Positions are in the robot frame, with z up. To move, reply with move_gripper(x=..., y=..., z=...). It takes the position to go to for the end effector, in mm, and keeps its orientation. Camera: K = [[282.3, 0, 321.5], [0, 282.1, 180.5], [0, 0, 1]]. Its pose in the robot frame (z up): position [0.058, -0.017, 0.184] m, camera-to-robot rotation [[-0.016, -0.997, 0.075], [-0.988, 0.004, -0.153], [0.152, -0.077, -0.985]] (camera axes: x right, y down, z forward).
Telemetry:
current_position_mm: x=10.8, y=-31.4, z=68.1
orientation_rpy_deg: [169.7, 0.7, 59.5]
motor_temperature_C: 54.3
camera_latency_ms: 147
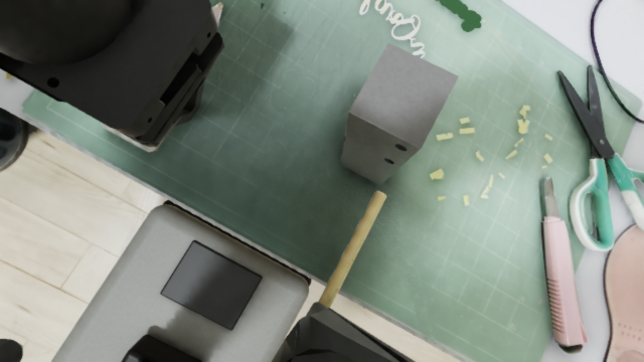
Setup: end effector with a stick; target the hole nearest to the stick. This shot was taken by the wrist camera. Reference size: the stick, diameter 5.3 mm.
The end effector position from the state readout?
x=10.8, y=-31.4, z=68.1
